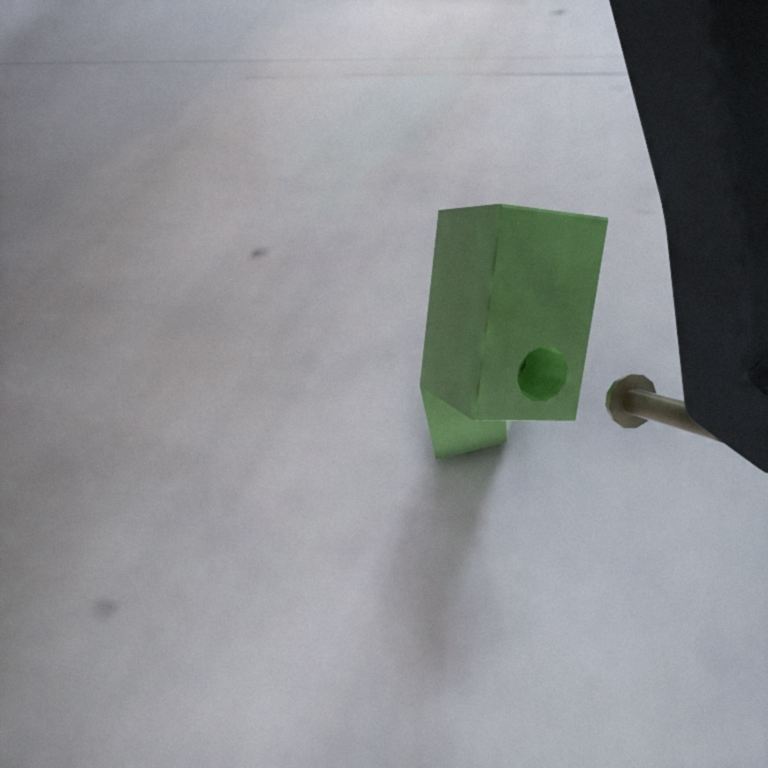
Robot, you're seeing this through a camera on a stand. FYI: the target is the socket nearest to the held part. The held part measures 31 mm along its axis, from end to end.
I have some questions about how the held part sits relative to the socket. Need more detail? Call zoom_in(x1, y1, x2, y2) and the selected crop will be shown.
zoom_in(498, 240, 768, 510)
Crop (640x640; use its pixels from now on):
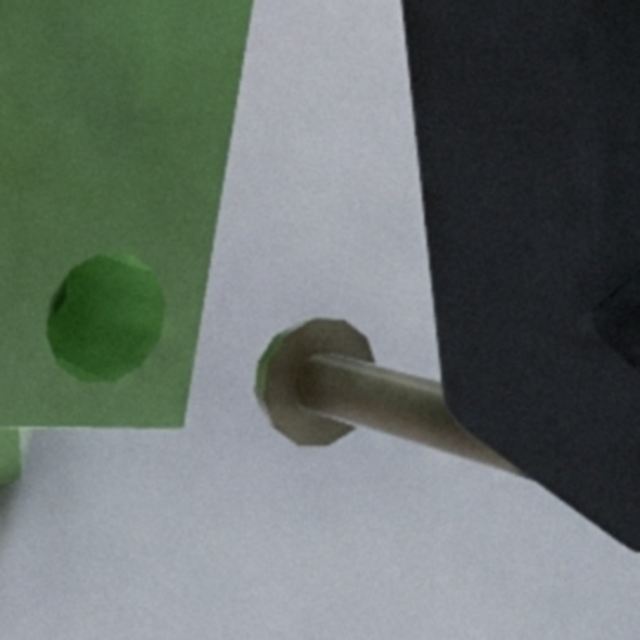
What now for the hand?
Swing the held part's rear end 3 degrees down in the image and 3 degrees away from the camera, pivoting on its leading end. Shift the held part 1.2 mm down in the image and 1.1 mm away from the camera. Then slide it straight in.
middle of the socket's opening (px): (106, 318)
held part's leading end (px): (296, 376)
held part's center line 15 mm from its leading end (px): (434, 414)
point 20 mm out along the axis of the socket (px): (232, 368)
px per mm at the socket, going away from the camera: 8.6
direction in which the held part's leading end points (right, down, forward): [-0.27, -0.15, 0.95]
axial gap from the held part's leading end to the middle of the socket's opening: 28.7 mm
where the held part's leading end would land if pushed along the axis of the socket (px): (102, 303)
